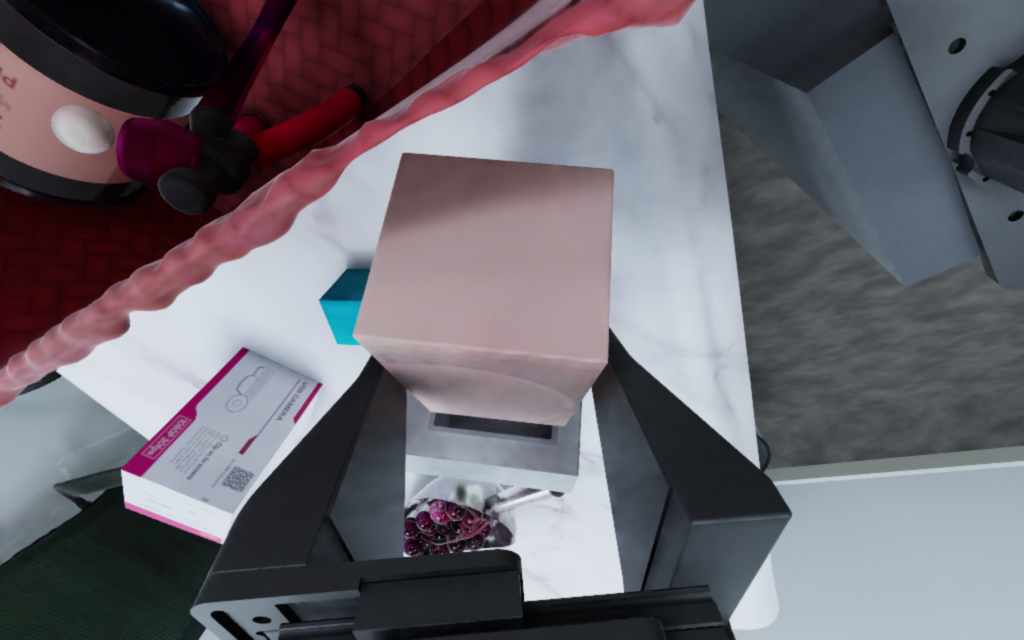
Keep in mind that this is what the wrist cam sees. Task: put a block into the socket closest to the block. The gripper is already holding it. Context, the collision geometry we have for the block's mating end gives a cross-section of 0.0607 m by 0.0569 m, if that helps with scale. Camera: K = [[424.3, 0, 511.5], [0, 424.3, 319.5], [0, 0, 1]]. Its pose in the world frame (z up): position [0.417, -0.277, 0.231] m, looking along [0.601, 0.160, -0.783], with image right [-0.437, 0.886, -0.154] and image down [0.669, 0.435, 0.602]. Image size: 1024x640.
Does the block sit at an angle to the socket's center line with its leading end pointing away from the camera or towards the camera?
away
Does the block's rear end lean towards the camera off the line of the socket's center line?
yes
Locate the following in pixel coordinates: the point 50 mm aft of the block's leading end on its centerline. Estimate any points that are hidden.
(500, 317)
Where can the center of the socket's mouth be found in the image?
(499, 380)
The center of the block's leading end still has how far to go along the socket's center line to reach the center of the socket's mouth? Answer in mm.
36.8 mm
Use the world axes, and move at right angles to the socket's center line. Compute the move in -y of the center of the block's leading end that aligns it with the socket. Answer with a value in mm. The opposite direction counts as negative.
5.5
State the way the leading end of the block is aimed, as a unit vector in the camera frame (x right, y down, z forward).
[0.01, 0.38, 0.93]
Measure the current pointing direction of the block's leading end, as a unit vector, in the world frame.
[0.81, 0.32, -0.50]
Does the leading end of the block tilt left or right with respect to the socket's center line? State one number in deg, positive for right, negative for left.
-1
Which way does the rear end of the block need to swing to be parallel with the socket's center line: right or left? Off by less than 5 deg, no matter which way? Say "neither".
neither
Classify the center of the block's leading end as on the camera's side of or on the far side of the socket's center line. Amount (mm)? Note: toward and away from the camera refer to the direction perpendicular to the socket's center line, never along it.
camera's side, 5.5 mm
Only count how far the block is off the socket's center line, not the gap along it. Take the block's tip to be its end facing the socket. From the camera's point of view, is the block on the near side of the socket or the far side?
The near side.
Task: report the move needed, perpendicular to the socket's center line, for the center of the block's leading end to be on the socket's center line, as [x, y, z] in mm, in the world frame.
[1.0, -5.5, -3.8]
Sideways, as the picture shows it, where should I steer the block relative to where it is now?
Further left
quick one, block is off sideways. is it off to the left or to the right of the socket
to the right
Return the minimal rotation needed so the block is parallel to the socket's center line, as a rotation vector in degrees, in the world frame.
[5, -7, 3]
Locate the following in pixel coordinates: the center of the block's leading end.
(504, 358)
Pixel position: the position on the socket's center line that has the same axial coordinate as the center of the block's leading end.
(494, 349)
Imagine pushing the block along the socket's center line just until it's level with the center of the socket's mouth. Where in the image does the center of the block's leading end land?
(508, 388)
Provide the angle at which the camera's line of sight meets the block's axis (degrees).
17 deg
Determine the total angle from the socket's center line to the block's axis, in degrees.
9 deg
